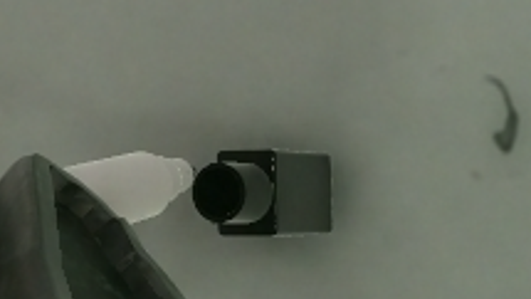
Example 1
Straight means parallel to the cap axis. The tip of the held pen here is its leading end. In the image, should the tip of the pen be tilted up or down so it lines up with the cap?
down

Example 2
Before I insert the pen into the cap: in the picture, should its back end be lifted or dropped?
Lifted

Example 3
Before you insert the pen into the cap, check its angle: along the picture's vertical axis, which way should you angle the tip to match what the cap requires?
Down

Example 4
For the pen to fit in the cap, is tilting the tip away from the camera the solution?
No

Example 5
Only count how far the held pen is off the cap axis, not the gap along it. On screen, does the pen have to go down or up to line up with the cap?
Down
